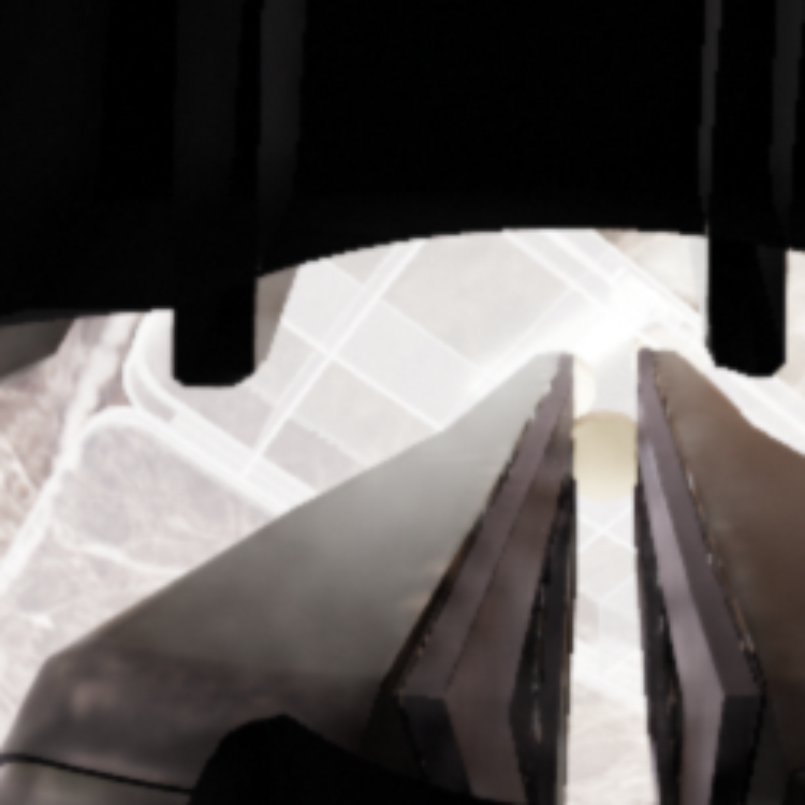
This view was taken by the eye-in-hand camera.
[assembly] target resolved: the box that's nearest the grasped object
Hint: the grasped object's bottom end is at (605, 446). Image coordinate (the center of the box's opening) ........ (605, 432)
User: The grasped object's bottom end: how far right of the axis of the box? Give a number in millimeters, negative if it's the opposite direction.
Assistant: -0.1

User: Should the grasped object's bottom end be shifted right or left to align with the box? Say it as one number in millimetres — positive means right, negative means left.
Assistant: +0.1

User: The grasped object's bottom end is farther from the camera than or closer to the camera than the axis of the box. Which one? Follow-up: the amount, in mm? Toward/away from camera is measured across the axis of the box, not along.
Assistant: Closer, 4.5 mm

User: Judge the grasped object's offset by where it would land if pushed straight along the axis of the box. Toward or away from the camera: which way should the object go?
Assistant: Away from the camera

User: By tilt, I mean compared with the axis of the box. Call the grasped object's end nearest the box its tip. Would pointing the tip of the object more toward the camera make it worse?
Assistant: No

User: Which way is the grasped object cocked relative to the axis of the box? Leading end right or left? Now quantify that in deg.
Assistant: Right, 0.8 degrees

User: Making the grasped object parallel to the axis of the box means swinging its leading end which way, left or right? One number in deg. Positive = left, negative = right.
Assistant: +0.8

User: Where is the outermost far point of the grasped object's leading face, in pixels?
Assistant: (604, 485)

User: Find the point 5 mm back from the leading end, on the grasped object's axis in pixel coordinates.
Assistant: (604, 463)

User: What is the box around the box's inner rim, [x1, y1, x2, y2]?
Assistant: [476, 316, 739, 528]

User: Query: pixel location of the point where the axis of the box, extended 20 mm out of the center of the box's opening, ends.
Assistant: (605, 530)

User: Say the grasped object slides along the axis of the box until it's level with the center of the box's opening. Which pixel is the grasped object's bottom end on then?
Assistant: (605, 407)

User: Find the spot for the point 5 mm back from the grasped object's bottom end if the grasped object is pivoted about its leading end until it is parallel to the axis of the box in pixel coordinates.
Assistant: (604, 470)
